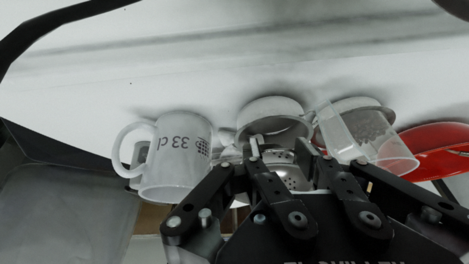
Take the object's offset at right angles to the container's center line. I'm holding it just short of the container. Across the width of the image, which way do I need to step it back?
To the right.

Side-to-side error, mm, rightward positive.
-11.0 mm

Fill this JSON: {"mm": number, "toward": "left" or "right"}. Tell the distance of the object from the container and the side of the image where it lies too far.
{"mm": 11.0, "toward": "left"}

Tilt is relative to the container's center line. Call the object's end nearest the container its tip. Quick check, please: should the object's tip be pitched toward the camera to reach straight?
Yes

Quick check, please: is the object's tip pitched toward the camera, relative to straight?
No
